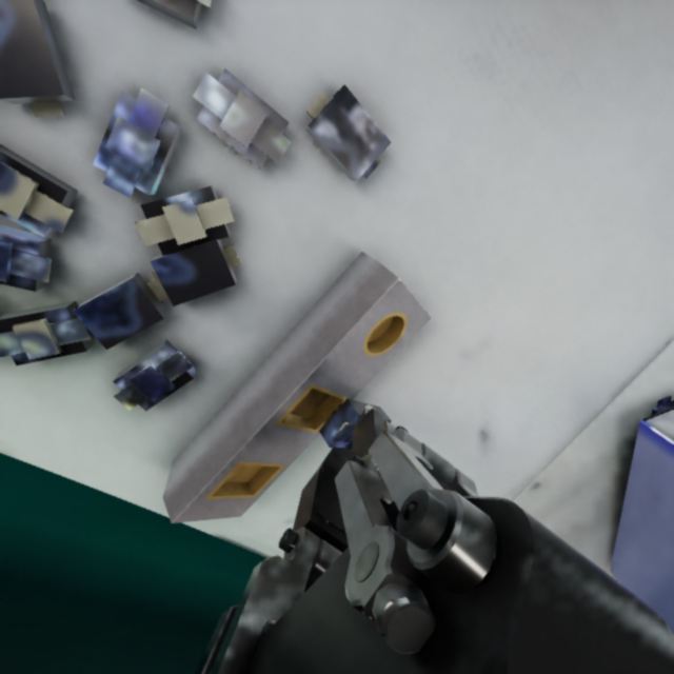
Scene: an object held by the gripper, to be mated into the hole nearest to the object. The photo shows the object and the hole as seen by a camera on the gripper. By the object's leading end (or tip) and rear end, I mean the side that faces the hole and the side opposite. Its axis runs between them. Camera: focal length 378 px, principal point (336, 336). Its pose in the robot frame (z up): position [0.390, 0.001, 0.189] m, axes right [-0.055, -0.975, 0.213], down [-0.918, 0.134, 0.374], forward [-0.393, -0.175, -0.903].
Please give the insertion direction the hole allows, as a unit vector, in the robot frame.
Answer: [0.36, 0.35, -0.86]
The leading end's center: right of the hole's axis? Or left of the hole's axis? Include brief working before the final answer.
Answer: Leading end at (351, 418), hole at (314, 410)
Gap along the axis ≈ 11.6 mm
Pushed straight in, it lands at (336, 399)
Its miss has a component of 24.1 px right
Scale that way ≈ 2.24 px/mm
Offset = 24.1 / 2.24 = 10.8 mm
Answer: Right
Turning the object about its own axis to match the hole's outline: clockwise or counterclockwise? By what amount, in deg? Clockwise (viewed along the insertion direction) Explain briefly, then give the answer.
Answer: Across its leading end, its midline runs from (337, 433) to (364, 402)
Matched to the hole, that would run from (336, 433) to (366, 403)
So it's rolled about 7° counterclockwise
Answer: Clockwise, 7°
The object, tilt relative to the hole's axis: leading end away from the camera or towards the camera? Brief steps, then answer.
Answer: If it were straight, the object would be seen about 66° from end-on
It's seen about 62° from end-on
Its rear end leans 66 - 62 = 4° towards the camera, so its leading end points away from the camera
Answer: Away
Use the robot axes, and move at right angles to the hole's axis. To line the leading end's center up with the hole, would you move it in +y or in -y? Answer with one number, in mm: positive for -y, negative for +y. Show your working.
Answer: Move right ≈ -10.7 mm, along [0.45, -0.88, -0.17]
Move away from the camera ≈ -4.8 mm, along [-0.82, -0.33, -0.48]
y: -10.7 × -0.88 + -4.8 × -0.33 = 11.0 mm
Answer: -11.0
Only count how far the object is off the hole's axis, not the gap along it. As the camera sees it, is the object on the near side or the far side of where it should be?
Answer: the far side
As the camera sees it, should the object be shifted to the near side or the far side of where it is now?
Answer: the near side
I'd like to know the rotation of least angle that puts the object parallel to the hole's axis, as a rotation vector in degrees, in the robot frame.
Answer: [3, -2, 0]
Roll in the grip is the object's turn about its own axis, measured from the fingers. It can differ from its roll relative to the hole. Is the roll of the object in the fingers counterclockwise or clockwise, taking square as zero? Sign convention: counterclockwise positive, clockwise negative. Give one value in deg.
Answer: 0
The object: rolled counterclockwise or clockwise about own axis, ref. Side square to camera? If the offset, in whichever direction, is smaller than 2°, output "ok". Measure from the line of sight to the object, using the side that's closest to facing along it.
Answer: Counterclockwise
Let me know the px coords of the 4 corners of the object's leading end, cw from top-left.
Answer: (347, 398), (380, 406), (354, 435), (318, 430)
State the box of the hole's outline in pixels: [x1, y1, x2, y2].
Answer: [281, 388, 344, 429]
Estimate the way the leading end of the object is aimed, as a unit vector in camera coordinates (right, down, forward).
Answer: [-0.50, -0.60, 0.63]
